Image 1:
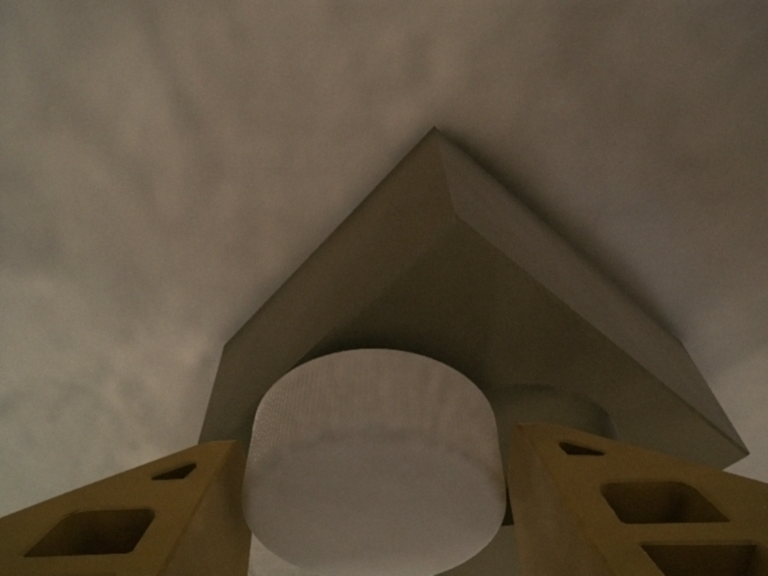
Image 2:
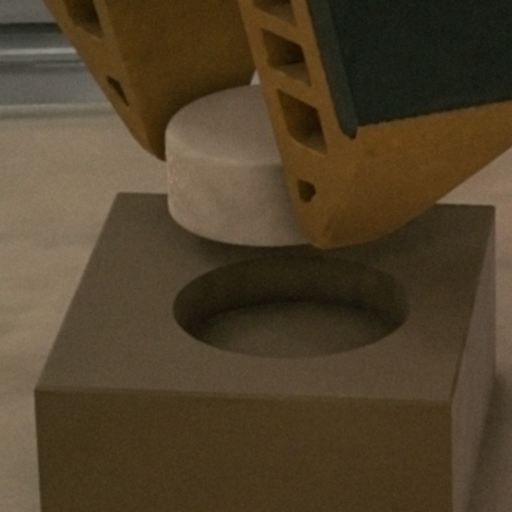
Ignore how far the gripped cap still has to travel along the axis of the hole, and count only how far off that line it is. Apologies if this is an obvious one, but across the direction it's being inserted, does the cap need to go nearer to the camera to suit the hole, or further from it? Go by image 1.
further
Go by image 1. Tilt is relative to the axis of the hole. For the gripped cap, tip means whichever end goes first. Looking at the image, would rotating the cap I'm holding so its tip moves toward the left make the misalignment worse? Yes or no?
No
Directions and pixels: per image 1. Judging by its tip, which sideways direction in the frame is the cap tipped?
Right
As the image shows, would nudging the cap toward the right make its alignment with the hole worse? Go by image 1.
No
